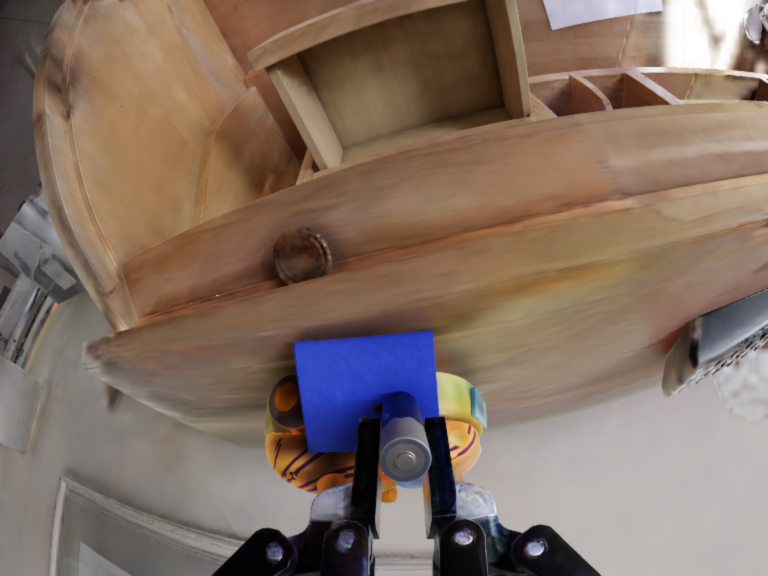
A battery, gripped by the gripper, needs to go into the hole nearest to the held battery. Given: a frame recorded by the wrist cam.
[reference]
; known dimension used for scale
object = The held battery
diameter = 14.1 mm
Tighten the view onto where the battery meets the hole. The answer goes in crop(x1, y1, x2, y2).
crop(320, 350, 450, 480)
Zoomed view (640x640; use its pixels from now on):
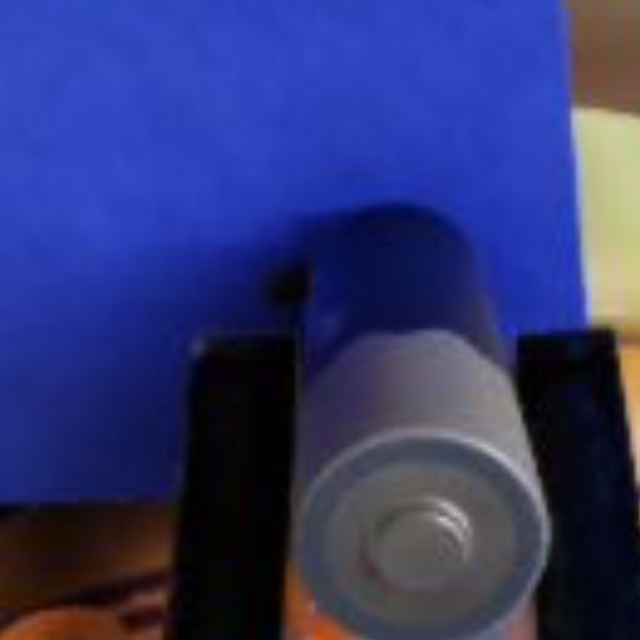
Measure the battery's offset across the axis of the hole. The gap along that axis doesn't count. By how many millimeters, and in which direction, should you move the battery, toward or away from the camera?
4.7 mm away from the camera
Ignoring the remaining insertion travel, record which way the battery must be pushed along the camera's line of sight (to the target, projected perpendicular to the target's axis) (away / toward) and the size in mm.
Away, 4.7 mm
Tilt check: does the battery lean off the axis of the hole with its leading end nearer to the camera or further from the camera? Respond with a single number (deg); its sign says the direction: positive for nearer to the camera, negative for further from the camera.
-0.9
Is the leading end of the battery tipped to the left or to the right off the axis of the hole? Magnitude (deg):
left, 0.4°
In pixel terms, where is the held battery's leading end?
[395, 282]
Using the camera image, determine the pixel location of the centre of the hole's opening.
[401, 326]
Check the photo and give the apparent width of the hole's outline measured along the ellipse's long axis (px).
193 px
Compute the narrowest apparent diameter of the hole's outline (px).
175 px
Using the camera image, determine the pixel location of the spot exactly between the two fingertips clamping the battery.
[405, 414]
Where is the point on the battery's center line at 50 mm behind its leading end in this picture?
[419, 552]
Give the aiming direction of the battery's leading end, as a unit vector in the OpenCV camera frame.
[0.02, 0.05, 1.00]
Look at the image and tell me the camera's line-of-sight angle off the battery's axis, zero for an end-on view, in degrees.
17.4°
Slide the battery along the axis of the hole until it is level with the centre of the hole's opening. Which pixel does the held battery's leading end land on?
[395, 274]
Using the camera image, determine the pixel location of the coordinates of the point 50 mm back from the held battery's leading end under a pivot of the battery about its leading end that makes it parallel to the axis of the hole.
[414, 565]
